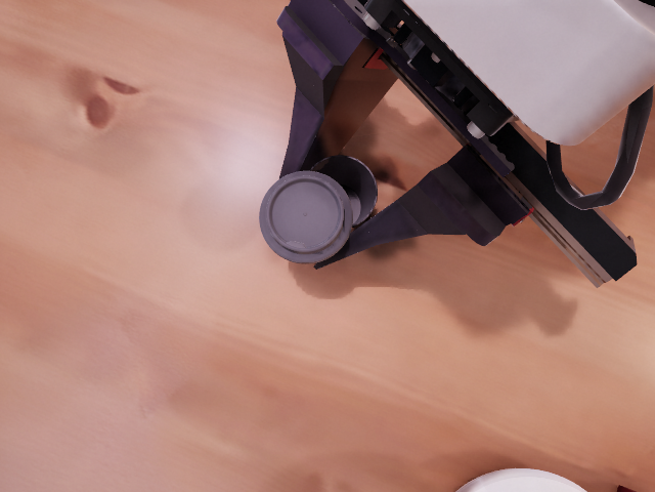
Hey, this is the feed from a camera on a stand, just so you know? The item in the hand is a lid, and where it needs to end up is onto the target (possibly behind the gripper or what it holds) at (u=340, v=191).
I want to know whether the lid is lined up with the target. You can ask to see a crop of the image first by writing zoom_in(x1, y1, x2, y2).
zoom_in(180, 130, 410, 360)
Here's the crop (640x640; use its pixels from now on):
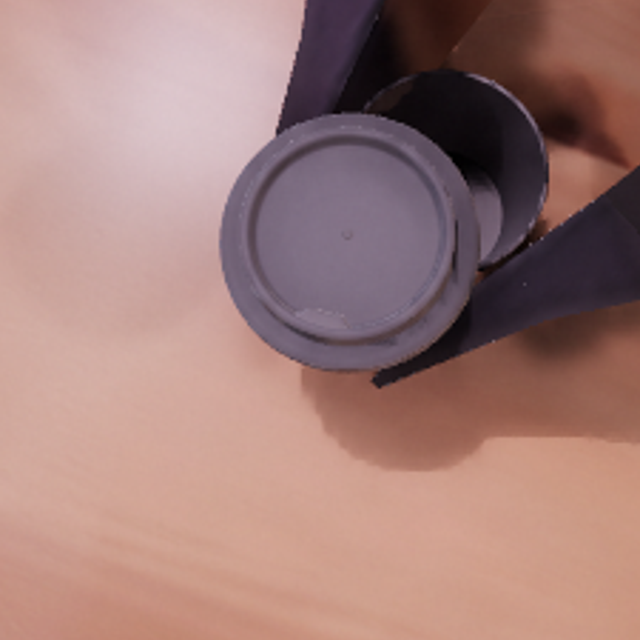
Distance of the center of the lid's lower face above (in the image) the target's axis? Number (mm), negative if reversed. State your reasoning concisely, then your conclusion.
Bottom at (350, 243), target at (444, 171)
Gap along the axis ≈ 6.9 mm
Pushed straight on, it lands at (352, 251)
Its miss has a component of 79.9 px down in the image
Scale that way ≈ 6.79 px/mm
Offset = 79.9 / 6.79 = 11.8 mm
=> -11.8
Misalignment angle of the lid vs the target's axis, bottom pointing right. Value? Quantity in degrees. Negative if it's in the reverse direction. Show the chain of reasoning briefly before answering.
Bottom at (350, 243)
10 mm back along its center line: (345, 227)
If it were straight, that would be at (347, 232)
The difference has a component of 1.6 px left
At about 7.52 px/mm, that's 1.6 / 7.52 = 0.2 mm
Its top leans asin(0.2 / 10) = 1° that way, so its bottom points right
=> 1
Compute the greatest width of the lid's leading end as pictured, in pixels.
260 px
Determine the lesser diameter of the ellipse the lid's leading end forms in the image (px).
253 px
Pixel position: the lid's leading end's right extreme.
(480, 243)
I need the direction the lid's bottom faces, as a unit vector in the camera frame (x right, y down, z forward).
[0.02, 0.16, 0.99]
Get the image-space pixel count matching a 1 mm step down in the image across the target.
6.7
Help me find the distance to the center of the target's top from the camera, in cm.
19.4 cm
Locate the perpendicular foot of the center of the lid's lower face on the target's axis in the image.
(446, 161)
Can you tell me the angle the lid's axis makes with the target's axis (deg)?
4 degrees
